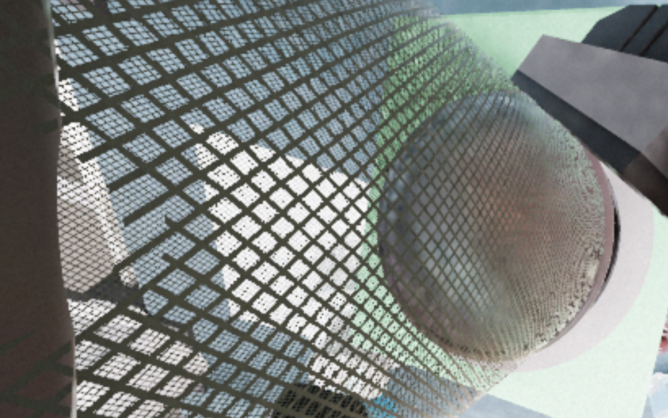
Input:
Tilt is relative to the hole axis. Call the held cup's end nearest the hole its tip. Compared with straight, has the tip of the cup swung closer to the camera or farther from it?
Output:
closer
